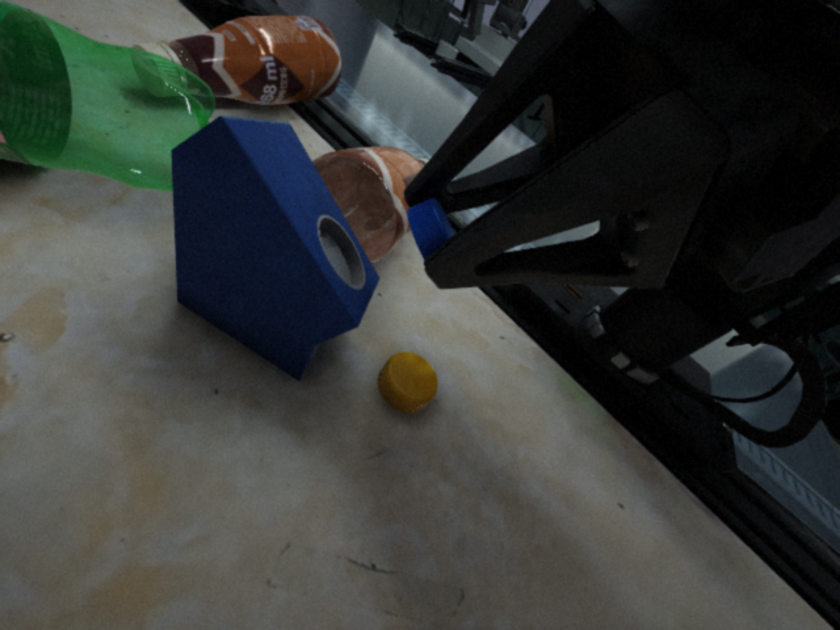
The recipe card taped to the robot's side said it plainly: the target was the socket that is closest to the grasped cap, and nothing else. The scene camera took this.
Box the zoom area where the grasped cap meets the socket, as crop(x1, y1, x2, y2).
crop(280, 160, 510, 390)
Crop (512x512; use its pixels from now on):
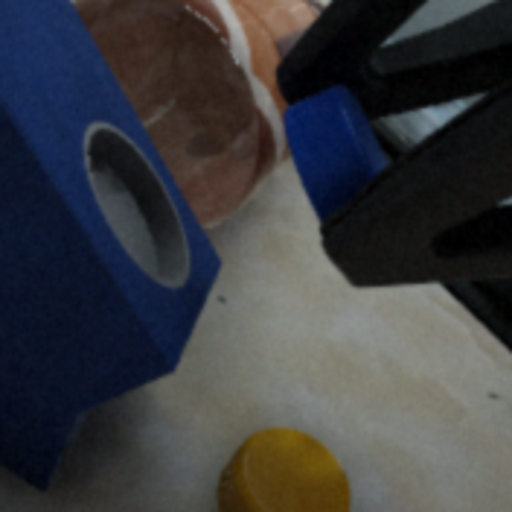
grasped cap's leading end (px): (321, 186)
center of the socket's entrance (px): (141, 205)
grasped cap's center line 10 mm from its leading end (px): (371, 163)
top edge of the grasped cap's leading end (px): (286, 107)
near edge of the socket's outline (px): (109, 217)
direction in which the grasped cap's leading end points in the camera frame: [-0.90, 0.35, 0.27]
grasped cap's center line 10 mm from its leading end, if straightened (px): (371, 162)
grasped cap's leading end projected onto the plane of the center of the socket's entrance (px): (172, 257)
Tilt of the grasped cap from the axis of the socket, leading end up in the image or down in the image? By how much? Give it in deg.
up, 0.9 degrees
